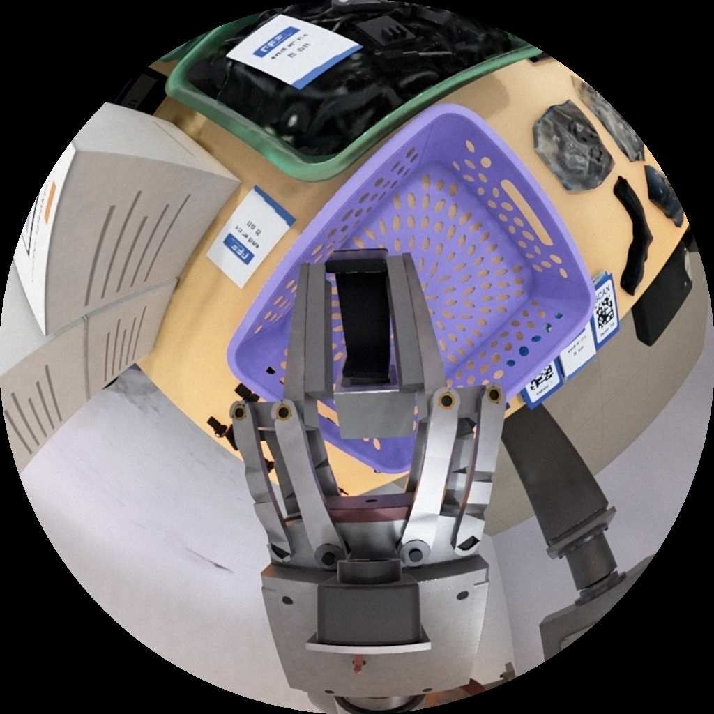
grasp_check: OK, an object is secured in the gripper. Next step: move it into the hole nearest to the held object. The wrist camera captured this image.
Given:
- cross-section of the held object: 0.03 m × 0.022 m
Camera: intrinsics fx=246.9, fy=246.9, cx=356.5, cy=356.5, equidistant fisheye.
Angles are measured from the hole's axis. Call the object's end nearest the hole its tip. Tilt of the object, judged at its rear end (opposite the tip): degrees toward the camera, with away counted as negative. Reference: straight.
12.4°
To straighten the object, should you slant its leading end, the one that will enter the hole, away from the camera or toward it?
toward
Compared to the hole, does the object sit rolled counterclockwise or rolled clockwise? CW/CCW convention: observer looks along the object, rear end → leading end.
Clockwise
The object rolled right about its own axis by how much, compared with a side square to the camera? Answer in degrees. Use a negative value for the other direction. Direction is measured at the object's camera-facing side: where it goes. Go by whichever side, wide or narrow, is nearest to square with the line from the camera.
-10.3
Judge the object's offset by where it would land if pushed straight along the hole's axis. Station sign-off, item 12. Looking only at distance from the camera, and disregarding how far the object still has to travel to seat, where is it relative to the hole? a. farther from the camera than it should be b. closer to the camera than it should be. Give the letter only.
b
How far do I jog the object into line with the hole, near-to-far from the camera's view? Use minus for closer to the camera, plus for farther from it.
+5 mm
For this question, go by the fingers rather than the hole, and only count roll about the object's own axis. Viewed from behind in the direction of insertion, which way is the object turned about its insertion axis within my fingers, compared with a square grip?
Clockwise
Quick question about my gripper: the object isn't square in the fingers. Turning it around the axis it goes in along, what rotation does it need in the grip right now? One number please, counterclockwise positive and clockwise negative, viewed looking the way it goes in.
8.8°
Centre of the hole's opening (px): (369, 375)
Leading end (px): (367, 368)
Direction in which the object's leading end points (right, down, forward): [0.09, 0.77, 0.63]
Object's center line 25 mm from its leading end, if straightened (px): (364, 333)
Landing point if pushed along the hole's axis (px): (368, 379)
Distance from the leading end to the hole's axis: 5 mm
